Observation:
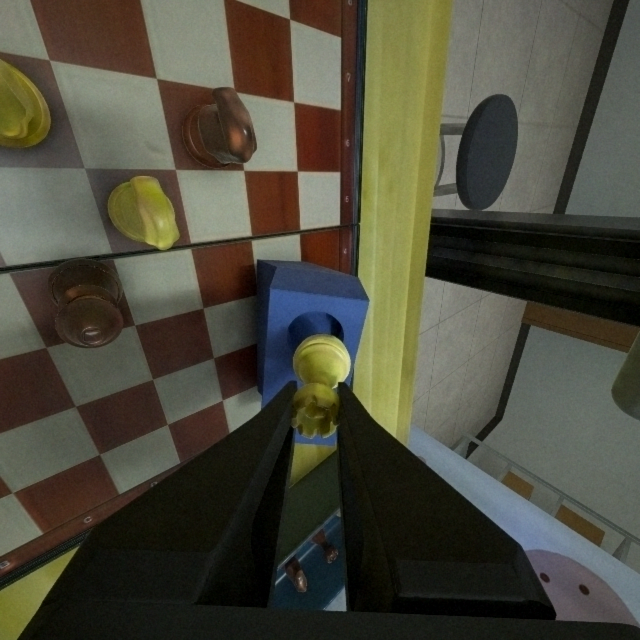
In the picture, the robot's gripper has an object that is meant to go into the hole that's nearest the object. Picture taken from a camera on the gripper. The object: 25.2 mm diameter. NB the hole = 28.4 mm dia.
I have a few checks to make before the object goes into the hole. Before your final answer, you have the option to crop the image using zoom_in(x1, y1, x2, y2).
zoom_in(230, 290, 440, 500)
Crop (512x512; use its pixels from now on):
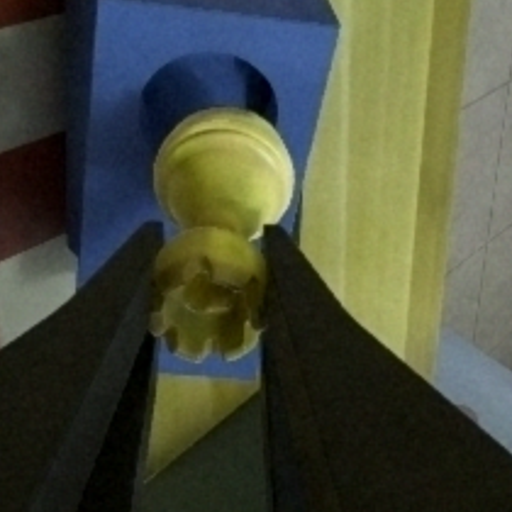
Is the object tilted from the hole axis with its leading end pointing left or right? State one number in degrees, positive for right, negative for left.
6
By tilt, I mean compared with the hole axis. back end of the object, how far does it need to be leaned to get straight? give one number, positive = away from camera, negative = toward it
+4°
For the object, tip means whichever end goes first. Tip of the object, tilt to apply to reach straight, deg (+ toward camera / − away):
4°
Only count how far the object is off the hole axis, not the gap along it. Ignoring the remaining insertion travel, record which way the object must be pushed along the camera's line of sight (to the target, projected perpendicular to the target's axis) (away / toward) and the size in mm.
Toward, 3.0 mm
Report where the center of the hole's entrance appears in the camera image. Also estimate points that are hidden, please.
[207, 115]
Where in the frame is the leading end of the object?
[225, 160]
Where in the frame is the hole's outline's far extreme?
[211, 173]
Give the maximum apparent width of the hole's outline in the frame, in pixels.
140 px
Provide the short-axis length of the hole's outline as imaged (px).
121 px
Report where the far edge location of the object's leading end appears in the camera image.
[227, 213]
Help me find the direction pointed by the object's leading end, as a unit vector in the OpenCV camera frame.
[0.07, -0.38, 0.92]
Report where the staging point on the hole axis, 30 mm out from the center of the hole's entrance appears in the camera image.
[211, 207]
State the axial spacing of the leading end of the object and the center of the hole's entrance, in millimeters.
12.2 mm
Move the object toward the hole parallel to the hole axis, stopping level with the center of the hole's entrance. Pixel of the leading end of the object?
[223, 126]
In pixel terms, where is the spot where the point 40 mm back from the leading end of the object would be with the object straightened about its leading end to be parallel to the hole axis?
[237, 324]
